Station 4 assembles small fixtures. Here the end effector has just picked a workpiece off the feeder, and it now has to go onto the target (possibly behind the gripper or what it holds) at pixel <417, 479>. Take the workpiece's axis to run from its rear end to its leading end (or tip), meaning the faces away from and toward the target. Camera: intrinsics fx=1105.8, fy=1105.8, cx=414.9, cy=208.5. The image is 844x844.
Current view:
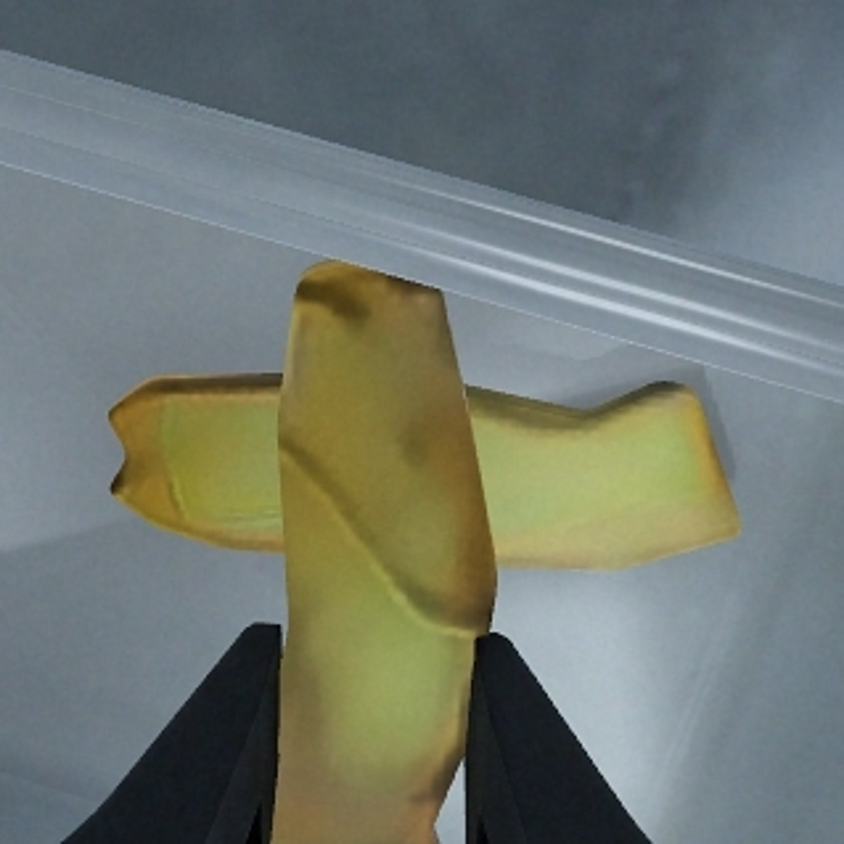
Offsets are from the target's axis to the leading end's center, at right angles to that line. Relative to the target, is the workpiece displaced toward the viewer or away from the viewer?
Away from the viewer
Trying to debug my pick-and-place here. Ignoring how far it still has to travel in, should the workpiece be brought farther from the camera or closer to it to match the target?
Closer
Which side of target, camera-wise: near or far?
Far.
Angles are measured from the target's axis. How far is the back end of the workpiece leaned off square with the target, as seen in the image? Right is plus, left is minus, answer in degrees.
7°
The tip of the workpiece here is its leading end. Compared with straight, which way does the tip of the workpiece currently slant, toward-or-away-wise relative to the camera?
Toward the camera
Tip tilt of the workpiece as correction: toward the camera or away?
As correction, the tip should be tilted 6° away from the camera.
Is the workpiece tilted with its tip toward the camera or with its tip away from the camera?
It's tilted 6° with its tip toward the camera.
